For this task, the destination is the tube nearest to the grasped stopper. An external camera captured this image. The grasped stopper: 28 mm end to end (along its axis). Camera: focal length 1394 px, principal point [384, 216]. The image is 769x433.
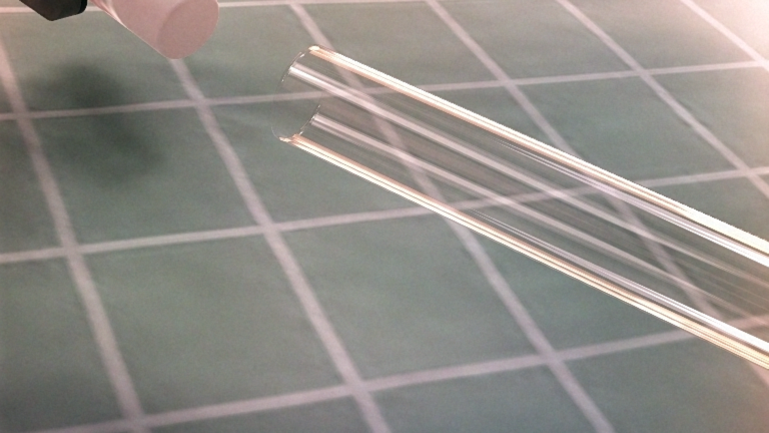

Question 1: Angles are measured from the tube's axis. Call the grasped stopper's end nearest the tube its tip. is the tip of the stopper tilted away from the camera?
no
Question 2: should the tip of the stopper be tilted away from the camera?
yes
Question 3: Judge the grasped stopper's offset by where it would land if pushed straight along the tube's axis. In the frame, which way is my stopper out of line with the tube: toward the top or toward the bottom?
top
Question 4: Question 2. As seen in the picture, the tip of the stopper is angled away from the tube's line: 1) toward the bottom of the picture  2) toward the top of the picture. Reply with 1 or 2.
1
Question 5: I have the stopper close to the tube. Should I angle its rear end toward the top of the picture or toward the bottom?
Bottom
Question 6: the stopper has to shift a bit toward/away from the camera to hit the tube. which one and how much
toward, 4.3 mm
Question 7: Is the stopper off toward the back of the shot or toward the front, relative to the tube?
Toward the back
